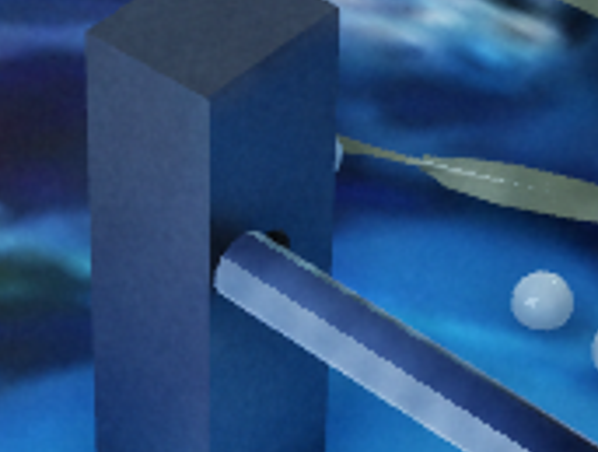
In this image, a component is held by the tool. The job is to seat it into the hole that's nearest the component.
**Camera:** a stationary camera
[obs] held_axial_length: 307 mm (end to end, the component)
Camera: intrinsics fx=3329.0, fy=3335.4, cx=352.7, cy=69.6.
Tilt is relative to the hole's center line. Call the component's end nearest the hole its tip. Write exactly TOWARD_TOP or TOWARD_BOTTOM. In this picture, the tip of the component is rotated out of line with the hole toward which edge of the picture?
TOWARD_TOP

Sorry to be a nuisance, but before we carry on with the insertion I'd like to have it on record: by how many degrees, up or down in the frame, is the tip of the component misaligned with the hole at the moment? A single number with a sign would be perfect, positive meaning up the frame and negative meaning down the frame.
+2°

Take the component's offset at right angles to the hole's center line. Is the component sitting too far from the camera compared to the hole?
No

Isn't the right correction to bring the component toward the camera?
No

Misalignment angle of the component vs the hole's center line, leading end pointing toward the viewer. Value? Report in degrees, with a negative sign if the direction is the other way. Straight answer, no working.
1

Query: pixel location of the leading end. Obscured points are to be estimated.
[238, 262]

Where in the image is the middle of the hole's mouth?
[261, 268]

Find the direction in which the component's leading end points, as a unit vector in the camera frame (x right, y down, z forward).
[-0.76, -0.44, 0.47]

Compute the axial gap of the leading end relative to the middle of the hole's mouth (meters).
0.001 m

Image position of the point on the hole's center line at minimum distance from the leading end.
[264, 269]

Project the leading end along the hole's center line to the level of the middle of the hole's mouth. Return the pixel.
[236, 260]

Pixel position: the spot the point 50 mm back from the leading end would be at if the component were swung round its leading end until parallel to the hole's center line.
[514, 423]
